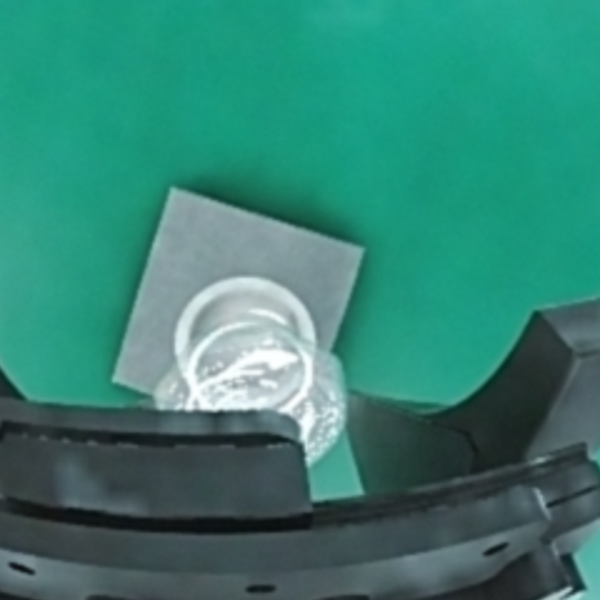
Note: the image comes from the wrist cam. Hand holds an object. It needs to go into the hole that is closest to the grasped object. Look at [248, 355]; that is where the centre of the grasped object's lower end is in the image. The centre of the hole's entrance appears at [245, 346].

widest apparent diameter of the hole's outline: 119 px
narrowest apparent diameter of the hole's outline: 112 px
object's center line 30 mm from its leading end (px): [252, 401]
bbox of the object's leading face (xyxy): [196, 310, 301, 396]
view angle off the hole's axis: 15°
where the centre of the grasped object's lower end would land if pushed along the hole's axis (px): [248, 351]
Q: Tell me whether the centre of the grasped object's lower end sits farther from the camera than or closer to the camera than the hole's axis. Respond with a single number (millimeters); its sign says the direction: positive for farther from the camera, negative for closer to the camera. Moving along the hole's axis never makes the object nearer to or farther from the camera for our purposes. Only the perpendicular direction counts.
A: +2.2
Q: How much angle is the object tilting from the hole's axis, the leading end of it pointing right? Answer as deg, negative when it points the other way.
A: -1
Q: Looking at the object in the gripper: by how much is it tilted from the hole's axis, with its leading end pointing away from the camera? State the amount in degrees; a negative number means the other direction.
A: -17
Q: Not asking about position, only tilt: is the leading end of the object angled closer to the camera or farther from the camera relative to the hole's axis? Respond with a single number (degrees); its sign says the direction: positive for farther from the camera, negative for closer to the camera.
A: -17
